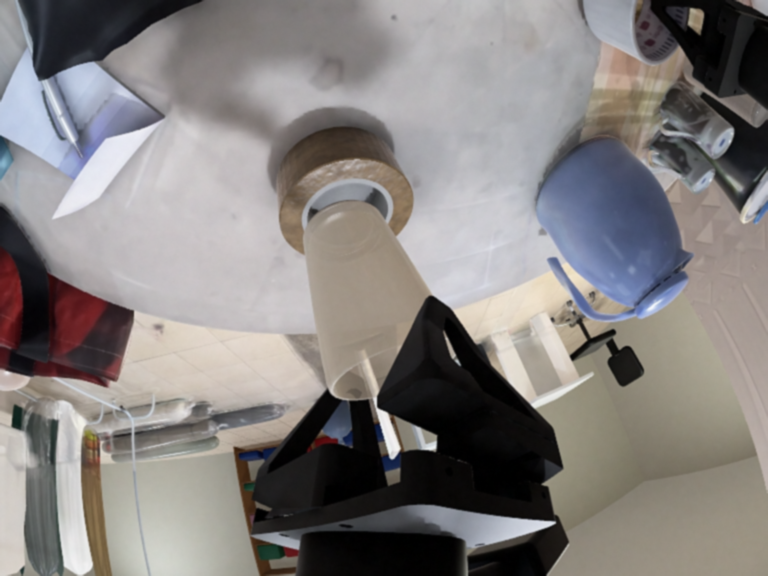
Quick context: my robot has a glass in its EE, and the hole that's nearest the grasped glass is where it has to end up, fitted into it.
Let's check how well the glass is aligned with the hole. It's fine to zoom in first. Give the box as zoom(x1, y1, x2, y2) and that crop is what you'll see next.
zoom(140, 60, 480, 400)
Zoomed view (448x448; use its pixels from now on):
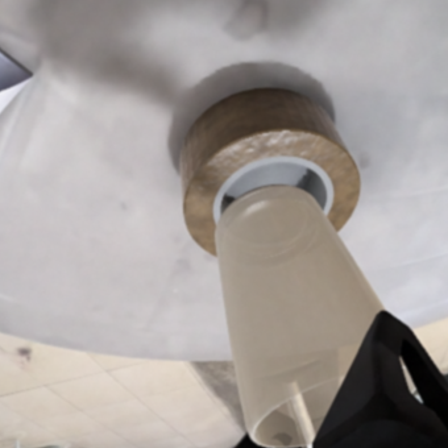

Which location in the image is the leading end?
[267, 224]

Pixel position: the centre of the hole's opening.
[274, 206]

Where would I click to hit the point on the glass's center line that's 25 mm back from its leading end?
[281, 261]

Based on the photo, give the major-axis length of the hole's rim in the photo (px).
109

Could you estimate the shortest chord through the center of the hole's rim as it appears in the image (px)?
78

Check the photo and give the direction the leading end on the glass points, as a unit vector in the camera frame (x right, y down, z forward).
[-0.33, -0.78, 0.53]

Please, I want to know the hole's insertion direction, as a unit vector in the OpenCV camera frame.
[-0.27, -0.80, 0.54]

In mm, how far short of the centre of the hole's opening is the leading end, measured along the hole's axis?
20.7 mm

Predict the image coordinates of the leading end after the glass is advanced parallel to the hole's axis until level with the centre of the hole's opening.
[260, 197]

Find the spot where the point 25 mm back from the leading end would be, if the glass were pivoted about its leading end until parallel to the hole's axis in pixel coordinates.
[277, 262]

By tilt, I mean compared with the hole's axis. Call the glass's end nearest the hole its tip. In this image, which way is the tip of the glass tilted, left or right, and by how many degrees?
Left, 4 degrees

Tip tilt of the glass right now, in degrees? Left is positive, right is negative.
+4°

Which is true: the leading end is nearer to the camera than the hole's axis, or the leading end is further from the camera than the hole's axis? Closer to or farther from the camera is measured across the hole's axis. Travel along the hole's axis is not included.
nearer

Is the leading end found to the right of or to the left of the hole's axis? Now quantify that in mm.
6.1 mm left

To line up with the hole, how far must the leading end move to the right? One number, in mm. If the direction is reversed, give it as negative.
+6.1
